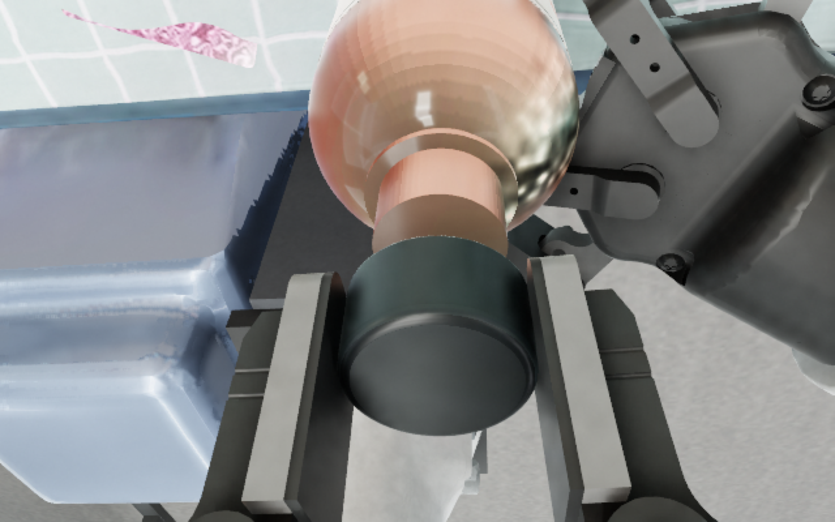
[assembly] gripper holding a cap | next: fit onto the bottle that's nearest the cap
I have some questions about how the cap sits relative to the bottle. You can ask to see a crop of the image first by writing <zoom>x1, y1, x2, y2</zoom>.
<zoom>280, 120, 570, 410</zoom>
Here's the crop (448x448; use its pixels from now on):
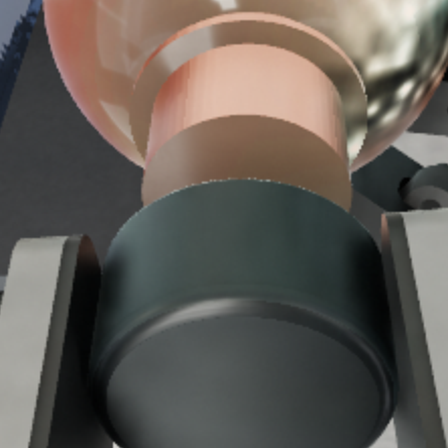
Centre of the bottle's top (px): (246, 198)
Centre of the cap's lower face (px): (243, 286)
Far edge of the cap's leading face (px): (241, 376)
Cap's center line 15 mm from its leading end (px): (242, 396)
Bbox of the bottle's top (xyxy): [141, 114, 352, 270]
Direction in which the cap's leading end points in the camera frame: [0.03, -0.66, 0.75]
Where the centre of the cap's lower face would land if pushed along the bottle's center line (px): (245, 200)
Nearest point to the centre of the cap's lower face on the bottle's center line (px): (244, 284)
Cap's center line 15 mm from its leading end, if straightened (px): (240, 400)
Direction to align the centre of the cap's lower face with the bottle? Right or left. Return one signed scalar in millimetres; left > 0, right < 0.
0
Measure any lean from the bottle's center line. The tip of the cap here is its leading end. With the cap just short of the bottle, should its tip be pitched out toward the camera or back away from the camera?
Out toward the camera
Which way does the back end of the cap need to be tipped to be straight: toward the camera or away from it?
The back end needs to be tipped away from the camera.
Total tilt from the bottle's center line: 3°
